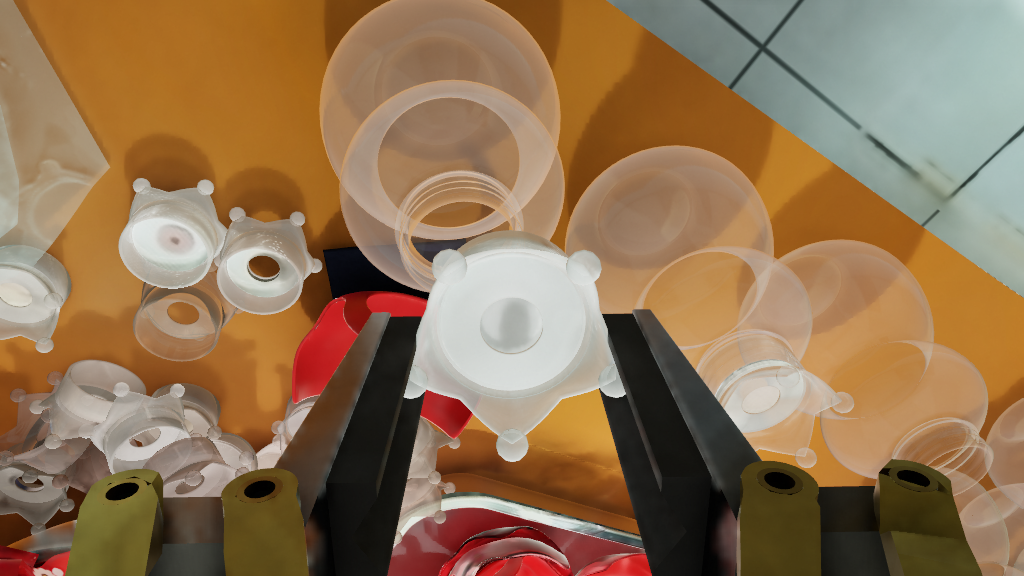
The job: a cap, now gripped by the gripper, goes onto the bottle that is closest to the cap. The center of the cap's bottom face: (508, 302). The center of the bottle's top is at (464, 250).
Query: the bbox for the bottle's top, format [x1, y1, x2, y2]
[402, 196, 524, 300]
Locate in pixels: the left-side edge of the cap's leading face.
(434, 316)
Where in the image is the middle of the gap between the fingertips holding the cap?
(511, 350)
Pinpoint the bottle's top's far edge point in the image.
(474, 300)
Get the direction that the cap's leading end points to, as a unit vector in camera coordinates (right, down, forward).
[-0.05, -0.35, 0.94]
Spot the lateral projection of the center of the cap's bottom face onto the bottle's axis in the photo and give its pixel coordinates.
(476, 322)
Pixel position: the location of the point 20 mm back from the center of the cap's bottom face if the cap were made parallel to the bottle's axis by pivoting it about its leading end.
(520, 352)
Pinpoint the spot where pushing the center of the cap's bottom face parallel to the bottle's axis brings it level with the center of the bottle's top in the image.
(492, 233)
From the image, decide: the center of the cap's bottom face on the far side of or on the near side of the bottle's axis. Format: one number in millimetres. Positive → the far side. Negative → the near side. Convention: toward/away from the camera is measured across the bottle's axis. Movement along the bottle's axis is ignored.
-4
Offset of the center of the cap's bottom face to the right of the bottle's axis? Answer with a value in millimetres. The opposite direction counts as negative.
9
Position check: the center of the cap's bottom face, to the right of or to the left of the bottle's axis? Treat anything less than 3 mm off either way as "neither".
right
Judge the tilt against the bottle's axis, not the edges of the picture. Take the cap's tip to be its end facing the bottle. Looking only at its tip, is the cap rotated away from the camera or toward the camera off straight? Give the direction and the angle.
Away from the camera, 15°
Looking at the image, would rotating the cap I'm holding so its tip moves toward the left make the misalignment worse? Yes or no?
No
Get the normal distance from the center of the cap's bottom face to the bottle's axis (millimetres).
10
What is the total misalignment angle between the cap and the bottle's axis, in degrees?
15
